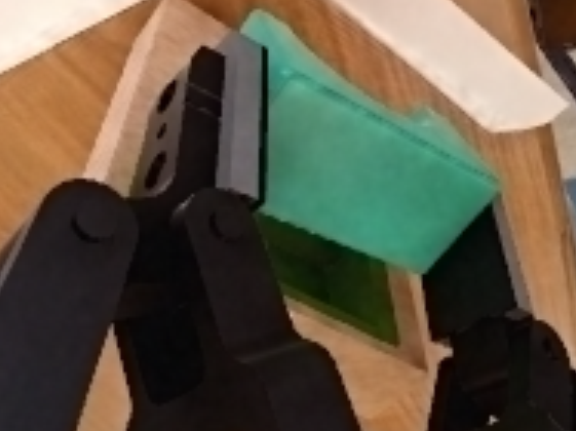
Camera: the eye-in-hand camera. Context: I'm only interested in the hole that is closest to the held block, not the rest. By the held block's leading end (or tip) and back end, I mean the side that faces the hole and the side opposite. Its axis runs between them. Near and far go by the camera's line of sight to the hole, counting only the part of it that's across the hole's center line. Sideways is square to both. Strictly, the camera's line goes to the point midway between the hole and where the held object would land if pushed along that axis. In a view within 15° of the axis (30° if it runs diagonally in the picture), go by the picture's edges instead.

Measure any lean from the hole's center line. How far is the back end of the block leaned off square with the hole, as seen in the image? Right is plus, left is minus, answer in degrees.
-6°
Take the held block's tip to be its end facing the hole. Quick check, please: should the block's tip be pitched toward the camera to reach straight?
No
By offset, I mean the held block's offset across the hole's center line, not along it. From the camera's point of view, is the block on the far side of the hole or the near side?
The near side
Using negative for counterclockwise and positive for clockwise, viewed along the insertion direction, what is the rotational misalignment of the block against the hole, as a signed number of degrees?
-9°
